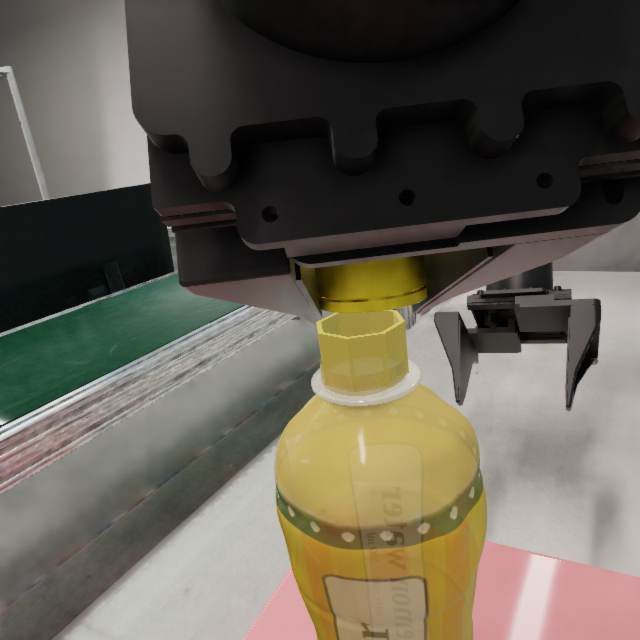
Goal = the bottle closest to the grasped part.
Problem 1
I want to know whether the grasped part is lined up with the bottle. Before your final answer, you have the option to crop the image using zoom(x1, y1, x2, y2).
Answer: zoom(290, 210, 490, 410)
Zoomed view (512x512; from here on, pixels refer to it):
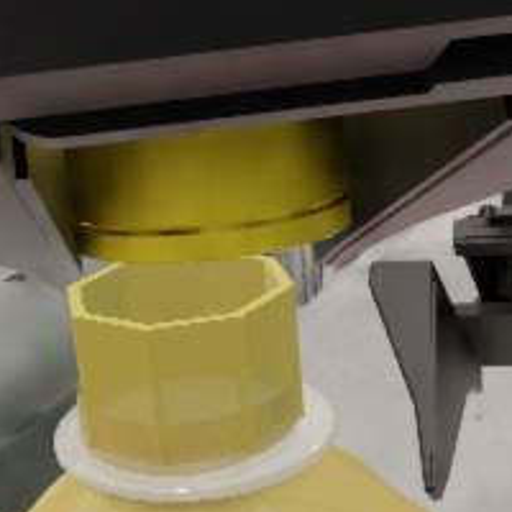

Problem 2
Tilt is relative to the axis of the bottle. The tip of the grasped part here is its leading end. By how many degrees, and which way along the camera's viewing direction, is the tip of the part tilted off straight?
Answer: 6° toward the camera

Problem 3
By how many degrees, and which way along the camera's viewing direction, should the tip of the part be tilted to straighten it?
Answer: 6° away from the camera

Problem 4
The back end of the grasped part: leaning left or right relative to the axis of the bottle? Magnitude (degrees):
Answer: 0 deg

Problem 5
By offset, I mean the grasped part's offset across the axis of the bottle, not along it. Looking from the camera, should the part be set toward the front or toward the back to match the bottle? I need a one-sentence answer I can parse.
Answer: It should be set toward the front.

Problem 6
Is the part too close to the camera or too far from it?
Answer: Too far

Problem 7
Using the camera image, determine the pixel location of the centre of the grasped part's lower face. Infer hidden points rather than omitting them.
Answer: (210, 232)

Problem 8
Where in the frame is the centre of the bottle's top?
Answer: (177, 285)

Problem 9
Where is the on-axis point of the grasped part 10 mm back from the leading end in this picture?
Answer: (202, 146)

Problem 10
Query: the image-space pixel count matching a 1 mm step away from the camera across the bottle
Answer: 2.9

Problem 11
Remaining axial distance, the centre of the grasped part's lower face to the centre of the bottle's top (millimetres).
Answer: 4.5 mm

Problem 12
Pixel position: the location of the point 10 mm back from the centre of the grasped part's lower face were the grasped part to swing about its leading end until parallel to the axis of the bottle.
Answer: (202, 147)

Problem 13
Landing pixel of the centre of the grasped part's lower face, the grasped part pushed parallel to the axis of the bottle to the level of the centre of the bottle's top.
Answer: (214, 269)

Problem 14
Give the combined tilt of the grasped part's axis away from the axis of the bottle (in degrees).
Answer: 6 deg
